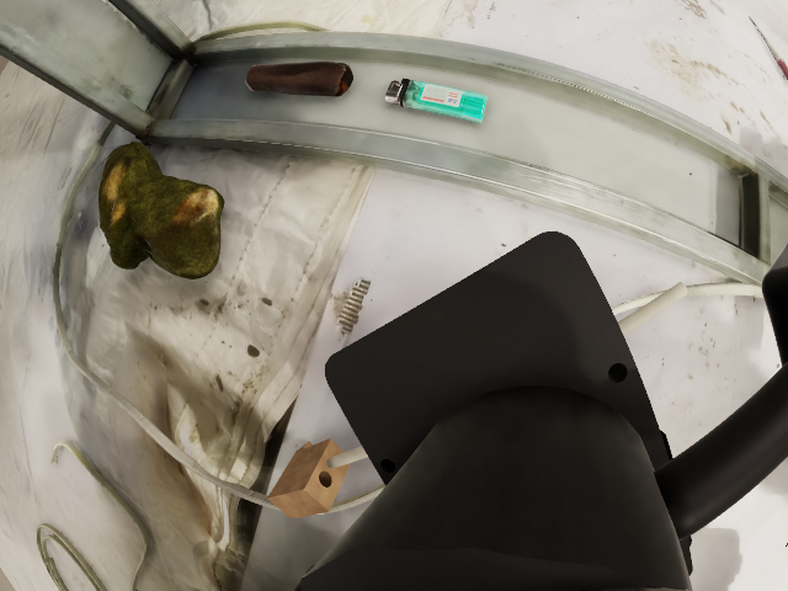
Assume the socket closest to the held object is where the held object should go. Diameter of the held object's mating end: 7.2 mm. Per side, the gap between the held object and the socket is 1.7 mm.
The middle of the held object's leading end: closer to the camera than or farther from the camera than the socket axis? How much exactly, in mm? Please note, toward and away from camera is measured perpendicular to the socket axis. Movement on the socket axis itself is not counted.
farther, 5.4 mm
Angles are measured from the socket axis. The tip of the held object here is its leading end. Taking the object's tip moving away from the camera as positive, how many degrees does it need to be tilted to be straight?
5°
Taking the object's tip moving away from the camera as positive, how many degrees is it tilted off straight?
-5°
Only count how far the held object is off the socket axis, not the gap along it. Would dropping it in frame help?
Yes
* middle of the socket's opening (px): (325, 479)
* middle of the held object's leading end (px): (327, 464)
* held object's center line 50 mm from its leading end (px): (395, 440)
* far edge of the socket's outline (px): (331, 477)
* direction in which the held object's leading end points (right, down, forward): [-0.82, 0.49, 0.31]
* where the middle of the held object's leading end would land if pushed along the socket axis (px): (326, 464)
